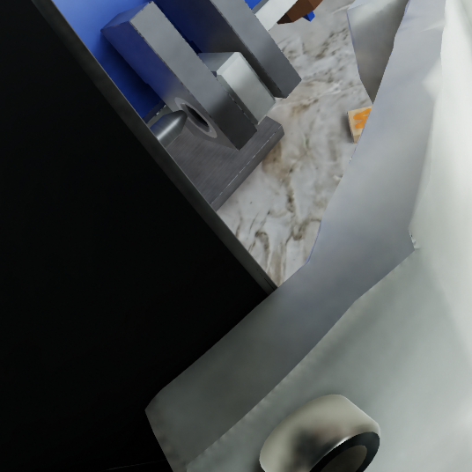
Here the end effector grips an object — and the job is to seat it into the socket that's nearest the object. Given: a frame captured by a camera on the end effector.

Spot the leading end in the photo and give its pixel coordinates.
(184, 112)

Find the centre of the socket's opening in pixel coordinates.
(195, 117)

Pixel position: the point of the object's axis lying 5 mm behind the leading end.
(171, 124)

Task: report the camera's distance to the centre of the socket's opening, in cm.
12.9 cm

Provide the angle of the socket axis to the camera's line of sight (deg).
76.8°

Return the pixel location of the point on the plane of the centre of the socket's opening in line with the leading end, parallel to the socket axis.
(188, 108)

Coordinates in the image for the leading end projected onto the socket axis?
(191, 121)

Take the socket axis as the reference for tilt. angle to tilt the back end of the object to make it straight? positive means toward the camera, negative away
-5.3°

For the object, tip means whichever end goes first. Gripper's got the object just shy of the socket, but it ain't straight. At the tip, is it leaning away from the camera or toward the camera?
Away

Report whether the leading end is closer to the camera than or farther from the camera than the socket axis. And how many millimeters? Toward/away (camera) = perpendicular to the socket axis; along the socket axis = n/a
Closer, 2.0 mm

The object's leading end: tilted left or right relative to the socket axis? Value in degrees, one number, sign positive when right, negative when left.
2.4
